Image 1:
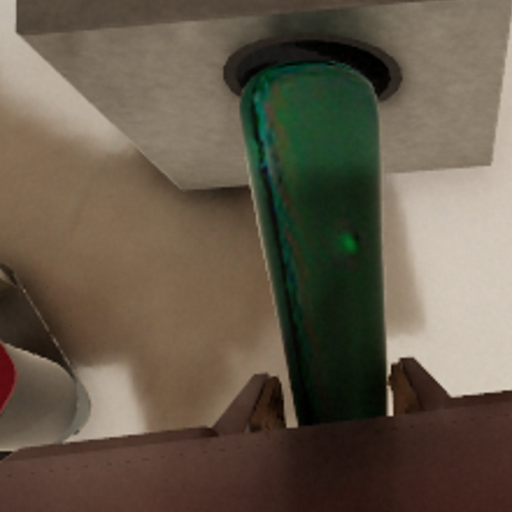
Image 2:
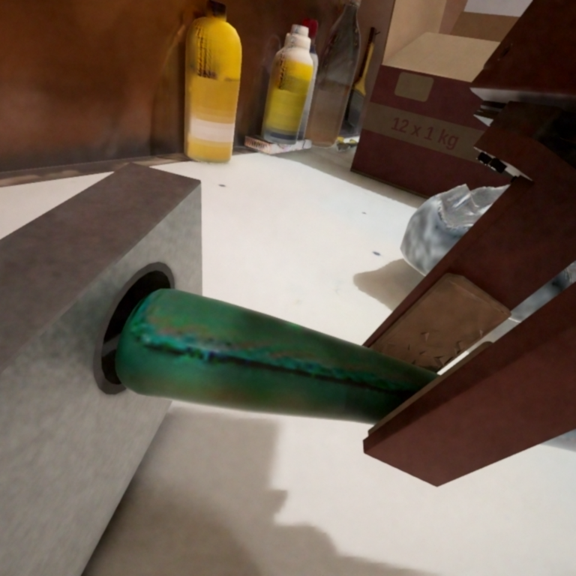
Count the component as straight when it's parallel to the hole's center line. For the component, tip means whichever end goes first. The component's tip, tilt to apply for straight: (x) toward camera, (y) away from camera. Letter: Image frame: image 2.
y
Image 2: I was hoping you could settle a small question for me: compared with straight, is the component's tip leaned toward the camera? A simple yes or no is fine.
Yes
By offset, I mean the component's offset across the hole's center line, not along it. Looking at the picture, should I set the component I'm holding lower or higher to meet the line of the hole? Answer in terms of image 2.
higher
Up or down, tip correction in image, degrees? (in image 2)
Up 3°
